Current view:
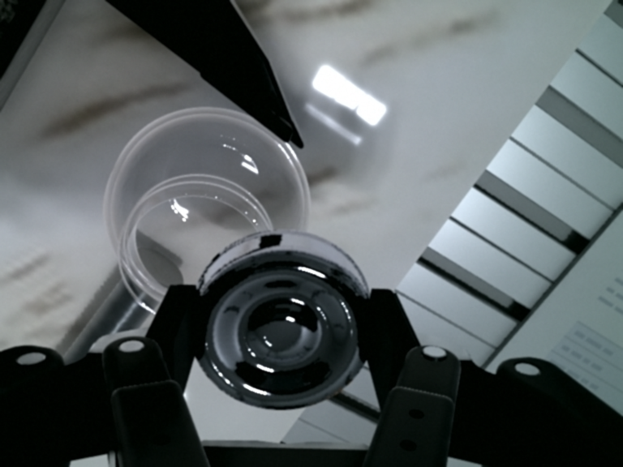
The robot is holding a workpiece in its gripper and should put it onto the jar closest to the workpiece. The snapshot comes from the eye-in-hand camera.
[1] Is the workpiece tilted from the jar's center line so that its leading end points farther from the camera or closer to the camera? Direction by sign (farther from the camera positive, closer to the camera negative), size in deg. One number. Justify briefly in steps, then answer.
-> Leading end at (282, 311)
10 mm back along its center line: (282, 328)
If it were straight, that would be at (283, 329)
The difference has a component of 0.4 px closer to the camera
At about 3.1 px/mm, that's 0.4 / 3.1 = 0.1 mm
Its back end leans asin(0.1 / 10) = 1° that way, so its leading end points farther from the camera
Answer: +1
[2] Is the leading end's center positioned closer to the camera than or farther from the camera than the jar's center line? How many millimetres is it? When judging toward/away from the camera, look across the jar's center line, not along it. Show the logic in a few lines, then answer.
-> Leading end at (282, 311), jar at (196, 263)
Gap along the axis ≈ 13.4 mm
Pushed straight on, it lands at (281, 290)
Its miss has a component of 19.5 px farther from the camera
Scale that way ≈ 2.88 px/mm
Offset = 19.5 / 2.88 = 6.8 mm
Answer: 6.8 mm farther
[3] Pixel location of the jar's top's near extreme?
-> (201, 189)
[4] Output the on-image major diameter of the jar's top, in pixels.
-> 158
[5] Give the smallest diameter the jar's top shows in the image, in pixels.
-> 138
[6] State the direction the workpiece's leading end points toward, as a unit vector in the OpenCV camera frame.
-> [-0.05, -0.36, 0.93]
